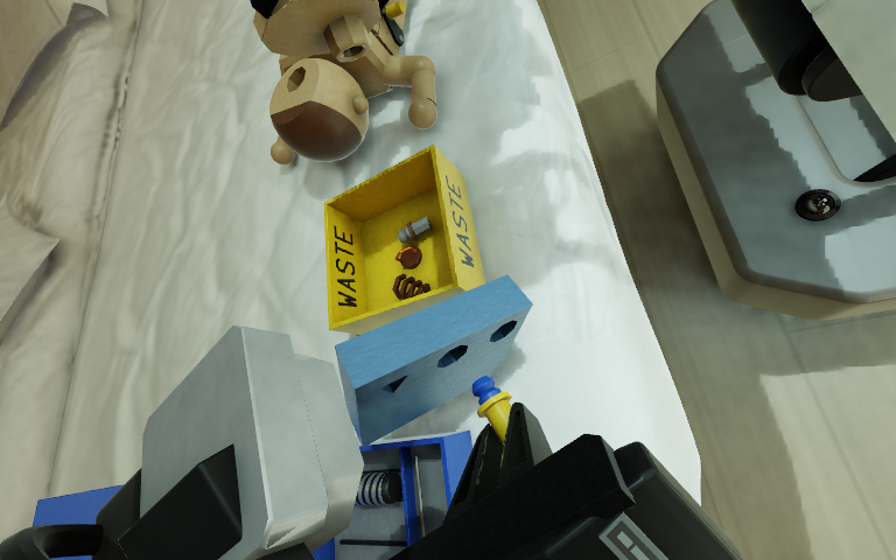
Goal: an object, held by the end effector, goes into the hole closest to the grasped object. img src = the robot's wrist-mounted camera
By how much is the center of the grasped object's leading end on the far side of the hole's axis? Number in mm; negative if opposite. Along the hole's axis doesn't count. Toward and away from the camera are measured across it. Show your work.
Leading end at [479, 381], hole at [452, 356]
Gap along the axis ≈ 20.8 mm
Pushed straight in, it lands at [459, 351]
Its miss has a component of 0.6 px toward the camera
Scale that way ≈ 0.6 px/mm
Offset = 0.6 / 0.6 = 1.0 mm
So: -1.0
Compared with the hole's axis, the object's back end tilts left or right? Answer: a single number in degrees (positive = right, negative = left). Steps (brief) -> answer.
Leading end at [479, 381]
20 mm back along its center line: [500, 413]
If it were straight, that would be at [501, 413]
The difference has a component of 1.2 px left
At about 1.94 px/mm, that's 1.2 / 1.94 = 0.6 mm
Its back end leans asin(0.6 / 20) = 2° that way, so its leading end points right
So: -2
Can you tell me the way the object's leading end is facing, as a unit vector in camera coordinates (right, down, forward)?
[-0.48, -0.68, 0.55]
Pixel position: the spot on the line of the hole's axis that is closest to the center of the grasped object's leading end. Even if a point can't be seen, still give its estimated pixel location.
[472, 387]
